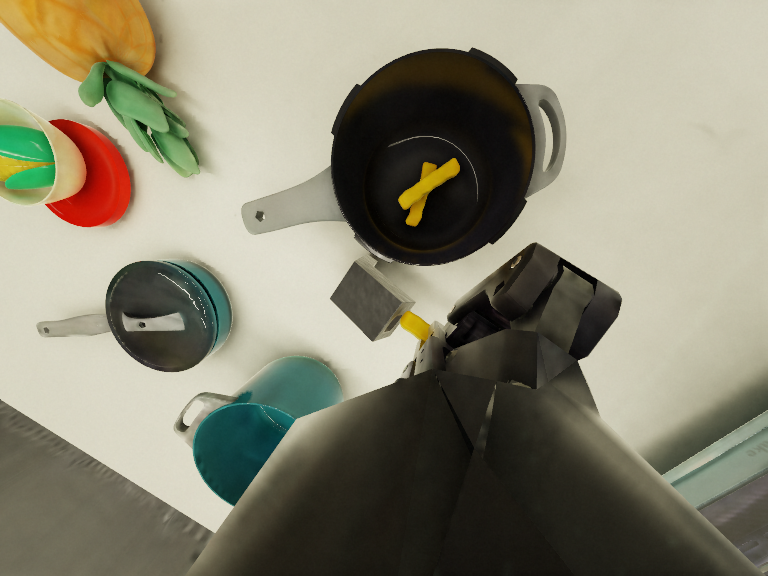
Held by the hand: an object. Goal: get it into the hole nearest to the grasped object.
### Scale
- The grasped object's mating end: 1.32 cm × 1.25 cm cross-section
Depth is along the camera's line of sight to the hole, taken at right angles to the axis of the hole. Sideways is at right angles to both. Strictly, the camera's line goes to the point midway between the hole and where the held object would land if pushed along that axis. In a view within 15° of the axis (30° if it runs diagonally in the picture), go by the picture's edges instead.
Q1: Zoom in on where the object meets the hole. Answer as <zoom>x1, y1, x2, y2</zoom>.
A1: <zoom>350, 250, 450, 350</zoom>
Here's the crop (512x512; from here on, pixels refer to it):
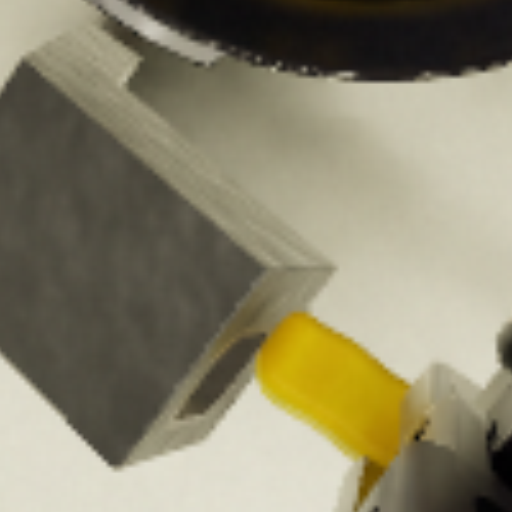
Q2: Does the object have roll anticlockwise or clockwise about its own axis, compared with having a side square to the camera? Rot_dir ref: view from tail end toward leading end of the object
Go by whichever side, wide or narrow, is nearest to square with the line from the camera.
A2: Clockwise
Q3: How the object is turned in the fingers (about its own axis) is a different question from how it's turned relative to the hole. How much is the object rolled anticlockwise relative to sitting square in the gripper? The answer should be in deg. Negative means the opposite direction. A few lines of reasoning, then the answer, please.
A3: Across its leading end, its midline runs from (246, 362) to (290, 309)
Square in the fingers, that would run from (248, 363) to (288, 308)
So it's rolled about 25° clockwise
=> -25
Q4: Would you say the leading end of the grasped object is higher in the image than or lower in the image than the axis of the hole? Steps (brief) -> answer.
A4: Leading end at (268, 335), hole at (221, 376)
Gap along the axis ≈ 2.5 mm
Pushed straight in, it lands at (255, 324)
Its miss has a component of 60.9 px toward the top of the picture
Scale that way ≈ 7.11 px/mm
Offset = 60.9 / 7.11 = 8.6 mm
=> Higher
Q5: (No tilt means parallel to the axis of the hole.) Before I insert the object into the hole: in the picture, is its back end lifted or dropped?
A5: Lifted
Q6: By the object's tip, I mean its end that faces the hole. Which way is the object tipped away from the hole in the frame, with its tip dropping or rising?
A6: dropping
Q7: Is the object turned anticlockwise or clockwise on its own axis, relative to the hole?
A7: Clockwise
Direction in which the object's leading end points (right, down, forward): [-0.76, -0.59, 0.27]
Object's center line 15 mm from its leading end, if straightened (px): (350, 408)
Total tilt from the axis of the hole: 6°
